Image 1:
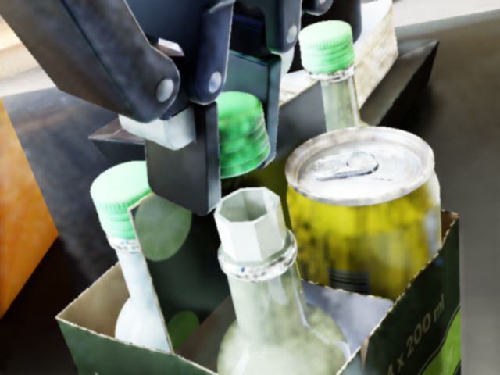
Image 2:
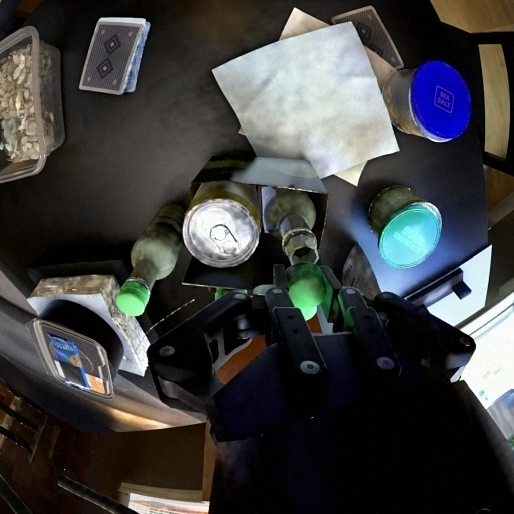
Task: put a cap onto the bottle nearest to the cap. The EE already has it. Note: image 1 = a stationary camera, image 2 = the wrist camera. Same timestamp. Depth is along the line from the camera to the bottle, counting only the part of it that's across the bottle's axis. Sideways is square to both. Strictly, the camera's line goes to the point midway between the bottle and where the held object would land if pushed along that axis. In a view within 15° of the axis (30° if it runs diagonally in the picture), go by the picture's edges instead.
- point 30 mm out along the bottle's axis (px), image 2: (313, 286)
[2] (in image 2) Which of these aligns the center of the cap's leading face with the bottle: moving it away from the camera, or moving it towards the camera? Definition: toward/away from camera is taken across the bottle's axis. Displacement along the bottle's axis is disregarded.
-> towards
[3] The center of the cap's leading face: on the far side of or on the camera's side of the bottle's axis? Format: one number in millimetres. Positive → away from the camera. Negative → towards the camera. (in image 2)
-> +4
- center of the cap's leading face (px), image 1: (228, 159)
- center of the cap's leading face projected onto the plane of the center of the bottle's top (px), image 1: (237, 196)
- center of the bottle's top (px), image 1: (246, 205)
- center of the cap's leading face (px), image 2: (302, 276)
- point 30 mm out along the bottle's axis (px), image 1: (225, 118)
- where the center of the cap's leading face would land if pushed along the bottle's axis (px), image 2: (298, 264)
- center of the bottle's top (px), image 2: (304, 258)
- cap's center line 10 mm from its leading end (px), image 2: (304, 287)
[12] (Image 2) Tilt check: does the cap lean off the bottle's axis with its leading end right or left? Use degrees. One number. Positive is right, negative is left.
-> +3
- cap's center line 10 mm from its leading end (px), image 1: (222, 129)
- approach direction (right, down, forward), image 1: [0.19, 0.83, 0.53]
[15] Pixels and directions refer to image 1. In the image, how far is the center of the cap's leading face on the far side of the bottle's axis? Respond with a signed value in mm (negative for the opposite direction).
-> +6
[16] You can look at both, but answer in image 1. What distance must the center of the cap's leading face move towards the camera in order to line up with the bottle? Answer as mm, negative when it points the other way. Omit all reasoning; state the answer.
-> +6
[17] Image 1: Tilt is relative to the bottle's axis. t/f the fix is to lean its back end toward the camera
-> true
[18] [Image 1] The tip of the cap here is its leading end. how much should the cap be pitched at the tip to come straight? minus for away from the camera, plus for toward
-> -3°
